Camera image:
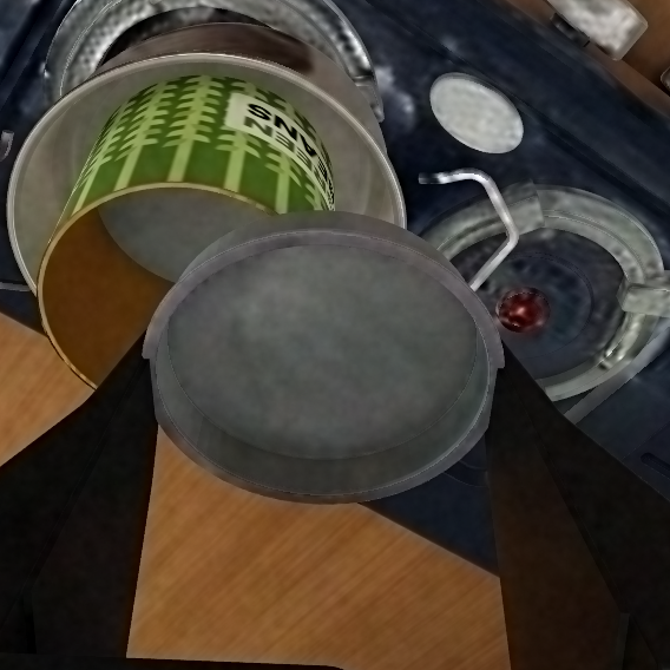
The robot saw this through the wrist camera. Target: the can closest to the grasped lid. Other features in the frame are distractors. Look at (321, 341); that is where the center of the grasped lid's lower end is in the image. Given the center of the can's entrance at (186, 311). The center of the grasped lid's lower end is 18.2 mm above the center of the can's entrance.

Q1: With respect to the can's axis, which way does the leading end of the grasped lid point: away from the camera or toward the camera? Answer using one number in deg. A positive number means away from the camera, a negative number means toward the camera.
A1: -1
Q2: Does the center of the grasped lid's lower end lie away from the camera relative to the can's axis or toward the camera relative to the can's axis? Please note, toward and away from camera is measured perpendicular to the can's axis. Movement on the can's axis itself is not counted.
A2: toward
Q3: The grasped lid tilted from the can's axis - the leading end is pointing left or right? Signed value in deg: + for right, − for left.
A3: -1
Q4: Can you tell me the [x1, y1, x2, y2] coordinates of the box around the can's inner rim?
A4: [43, 187, 329, 417]
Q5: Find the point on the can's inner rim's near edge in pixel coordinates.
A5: (196, 187)
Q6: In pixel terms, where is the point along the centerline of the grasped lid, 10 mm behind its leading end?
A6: (320, 379)
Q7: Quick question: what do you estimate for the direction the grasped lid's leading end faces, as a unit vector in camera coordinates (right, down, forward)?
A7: [0.04, -0.51, 0.86]
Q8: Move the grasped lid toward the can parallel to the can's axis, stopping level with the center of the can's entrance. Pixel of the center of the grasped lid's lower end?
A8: (322, 283)
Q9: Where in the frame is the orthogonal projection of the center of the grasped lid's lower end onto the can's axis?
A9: (172, 370)
